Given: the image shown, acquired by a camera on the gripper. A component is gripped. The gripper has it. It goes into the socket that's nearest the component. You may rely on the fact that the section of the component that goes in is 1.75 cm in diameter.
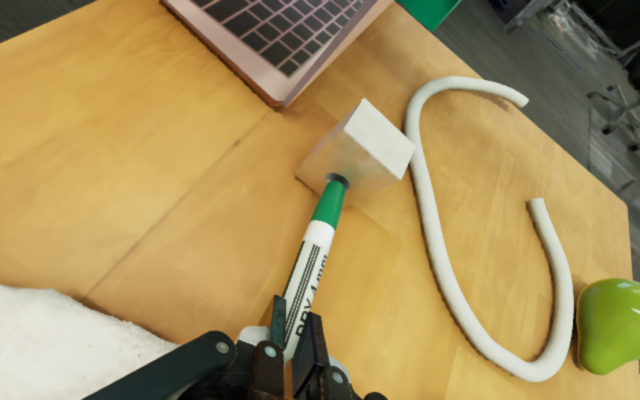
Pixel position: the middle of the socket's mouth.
(337, 182)
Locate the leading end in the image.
(336, 185)
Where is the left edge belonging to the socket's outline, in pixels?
(326, 175)
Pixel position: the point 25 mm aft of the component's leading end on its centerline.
(325, 215)
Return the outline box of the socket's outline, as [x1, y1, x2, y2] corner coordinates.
[325, 172, 350, 191]
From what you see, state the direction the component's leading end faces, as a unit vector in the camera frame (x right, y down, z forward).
[0.32, -0.80, 0.50]
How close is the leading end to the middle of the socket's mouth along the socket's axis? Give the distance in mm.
1.7 mm
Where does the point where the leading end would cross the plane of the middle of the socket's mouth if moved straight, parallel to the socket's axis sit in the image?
(337, 184)
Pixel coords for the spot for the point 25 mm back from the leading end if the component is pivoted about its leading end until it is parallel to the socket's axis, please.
(320, 213)
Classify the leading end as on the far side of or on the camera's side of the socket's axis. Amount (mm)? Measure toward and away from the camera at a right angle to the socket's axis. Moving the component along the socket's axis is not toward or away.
1.6 mm to the far side
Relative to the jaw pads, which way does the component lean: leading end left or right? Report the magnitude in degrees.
1° right
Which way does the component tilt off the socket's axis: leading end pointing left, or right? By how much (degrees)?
8° left
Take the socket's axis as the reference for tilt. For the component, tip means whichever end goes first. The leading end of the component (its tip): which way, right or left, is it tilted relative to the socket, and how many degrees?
Left, 8°
